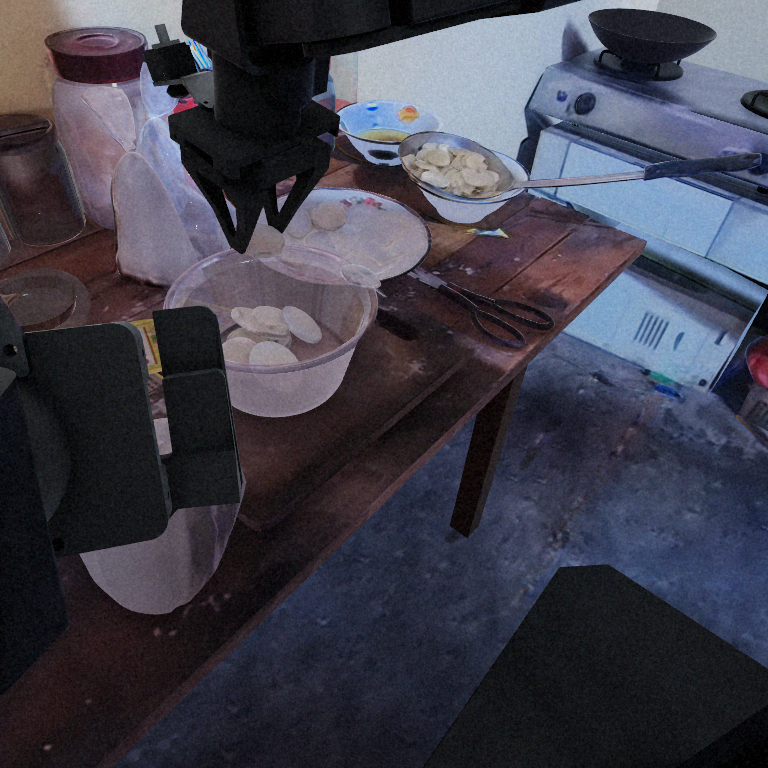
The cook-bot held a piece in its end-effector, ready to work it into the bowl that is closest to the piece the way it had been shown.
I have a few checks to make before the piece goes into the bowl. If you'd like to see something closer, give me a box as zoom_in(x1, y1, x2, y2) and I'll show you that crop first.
zoom_in(120, 120, 500, 500)
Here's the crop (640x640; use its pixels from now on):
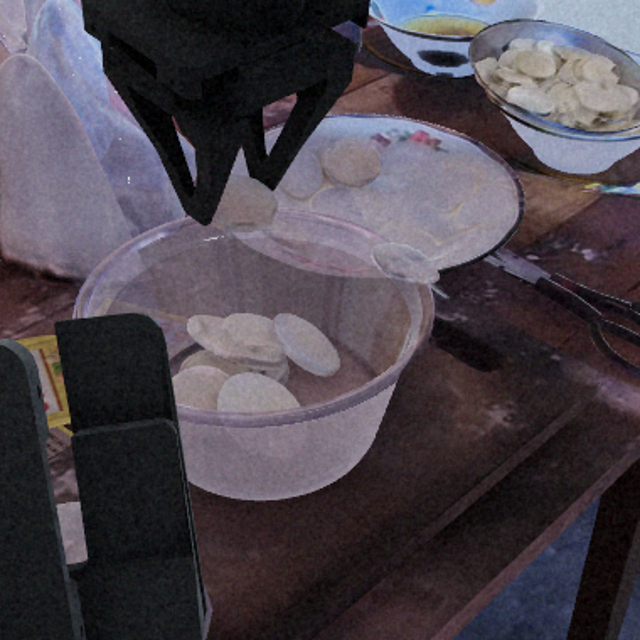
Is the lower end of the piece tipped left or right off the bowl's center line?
Left
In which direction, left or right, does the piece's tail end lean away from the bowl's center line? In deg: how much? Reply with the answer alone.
Right, 8°
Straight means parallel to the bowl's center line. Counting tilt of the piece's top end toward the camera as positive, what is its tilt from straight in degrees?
8°
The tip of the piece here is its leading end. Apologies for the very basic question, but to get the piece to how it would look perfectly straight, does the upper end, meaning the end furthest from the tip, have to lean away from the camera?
Yes
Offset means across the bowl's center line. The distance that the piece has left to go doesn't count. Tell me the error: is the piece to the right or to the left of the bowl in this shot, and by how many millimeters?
To the left, 7.3 millimeters
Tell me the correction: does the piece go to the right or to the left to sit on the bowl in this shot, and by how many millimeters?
To the right, 7.3 millimeters
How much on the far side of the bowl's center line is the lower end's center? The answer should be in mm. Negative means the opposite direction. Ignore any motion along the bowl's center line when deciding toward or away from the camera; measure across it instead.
+7.3
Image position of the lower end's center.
(233, 206)
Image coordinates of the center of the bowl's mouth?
(257, 299)
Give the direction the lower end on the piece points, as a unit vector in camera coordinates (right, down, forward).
[-0.23, 0.62, 0.75]
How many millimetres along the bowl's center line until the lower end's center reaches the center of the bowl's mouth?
49.6 mm
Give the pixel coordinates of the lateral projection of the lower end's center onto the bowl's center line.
(250, 214)
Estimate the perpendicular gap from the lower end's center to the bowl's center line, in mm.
10.4 mm
